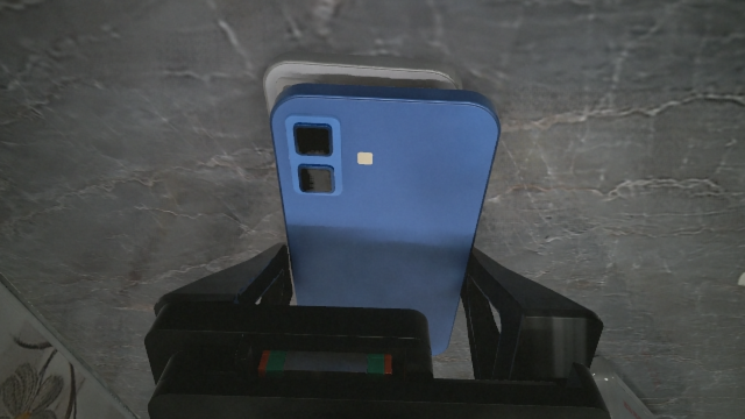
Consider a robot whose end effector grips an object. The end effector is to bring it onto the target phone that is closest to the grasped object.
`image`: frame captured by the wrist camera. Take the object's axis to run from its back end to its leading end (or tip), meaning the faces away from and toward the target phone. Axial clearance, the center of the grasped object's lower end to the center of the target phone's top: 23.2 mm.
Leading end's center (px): (379, 246)
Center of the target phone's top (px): (363, 211)
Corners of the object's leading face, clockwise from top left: (268, 79), (505, 89), (445, 345), (305, 337)
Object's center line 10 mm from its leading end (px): (378, 265)
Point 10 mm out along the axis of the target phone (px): (360, 228)
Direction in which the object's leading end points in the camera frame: [0.05, -0.70, 0.71]
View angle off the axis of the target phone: 49 degrees
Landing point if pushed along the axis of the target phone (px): (385, 204)
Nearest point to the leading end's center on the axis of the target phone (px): (355, 252)

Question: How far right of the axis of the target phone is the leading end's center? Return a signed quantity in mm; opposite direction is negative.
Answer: 9.1

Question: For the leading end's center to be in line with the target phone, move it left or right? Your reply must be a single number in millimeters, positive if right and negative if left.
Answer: -9.1

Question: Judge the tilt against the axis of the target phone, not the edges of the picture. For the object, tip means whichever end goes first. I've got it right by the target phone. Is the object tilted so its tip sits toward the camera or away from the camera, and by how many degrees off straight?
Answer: Tip away from the camera, 4°

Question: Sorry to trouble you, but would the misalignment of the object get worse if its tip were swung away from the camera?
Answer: Yes

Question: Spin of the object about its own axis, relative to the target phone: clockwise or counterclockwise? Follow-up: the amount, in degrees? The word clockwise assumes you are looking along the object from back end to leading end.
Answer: 1 degree clockwise

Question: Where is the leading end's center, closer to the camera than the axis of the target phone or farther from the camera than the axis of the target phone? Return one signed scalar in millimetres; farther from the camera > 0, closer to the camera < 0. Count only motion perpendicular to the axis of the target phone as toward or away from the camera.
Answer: -7.1

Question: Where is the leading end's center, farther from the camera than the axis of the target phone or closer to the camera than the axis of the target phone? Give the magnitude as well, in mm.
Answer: 7.1 mm closer
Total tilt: 5 degrees
